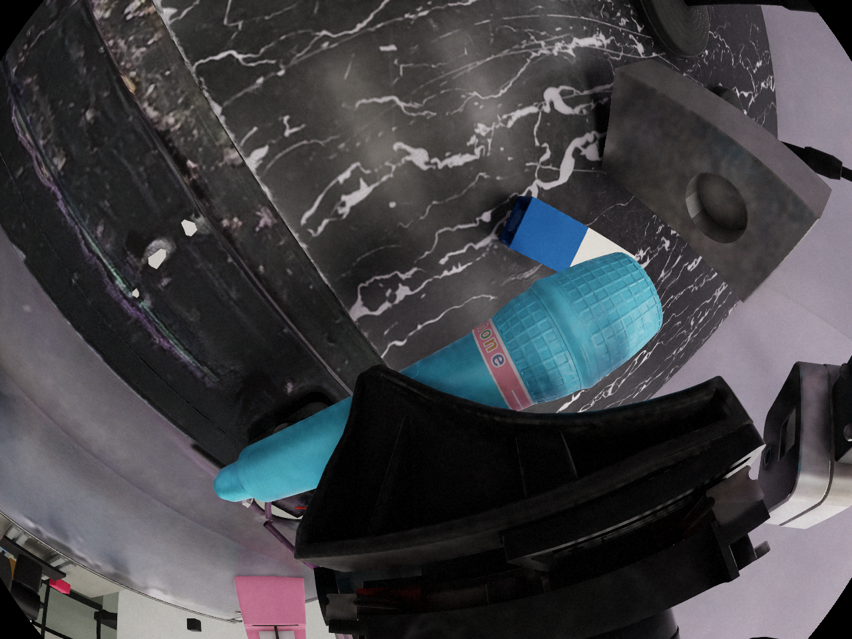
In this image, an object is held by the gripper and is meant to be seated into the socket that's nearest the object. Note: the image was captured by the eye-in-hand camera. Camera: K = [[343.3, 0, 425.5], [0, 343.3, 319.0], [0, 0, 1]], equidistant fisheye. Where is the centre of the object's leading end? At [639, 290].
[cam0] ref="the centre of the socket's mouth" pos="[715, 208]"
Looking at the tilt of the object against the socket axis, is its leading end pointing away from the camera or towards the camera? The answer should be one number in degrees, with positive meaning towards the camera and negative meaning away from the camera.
11

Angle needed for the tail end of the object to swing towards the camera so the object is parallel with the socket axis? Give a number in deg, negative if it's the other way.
11
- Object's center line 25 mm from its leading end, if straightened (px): [597, 324]
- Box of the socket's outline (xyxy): [685, 172, 747, 243]
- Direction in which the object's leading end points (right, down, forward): [0.87, -0.47, -0.18]
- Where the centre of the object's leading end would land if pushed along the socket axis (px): [734, 203]

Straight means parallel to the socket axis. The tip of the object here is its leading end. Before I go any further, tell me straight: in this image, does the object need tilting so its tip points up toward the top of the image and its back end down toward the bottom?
Yes
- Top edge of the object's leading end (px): [617, 253]
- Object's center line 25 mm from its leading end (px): [589, 319]
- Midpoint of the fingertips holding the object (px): [415, 388]

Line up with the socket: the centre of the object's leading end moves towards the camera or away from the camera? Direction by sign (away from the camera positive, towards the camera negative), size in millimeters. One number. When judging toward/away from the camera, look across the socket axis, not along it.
14

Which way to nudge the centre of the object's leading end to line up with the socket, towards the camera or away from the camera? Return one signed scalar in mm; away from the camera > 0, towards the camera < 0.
14
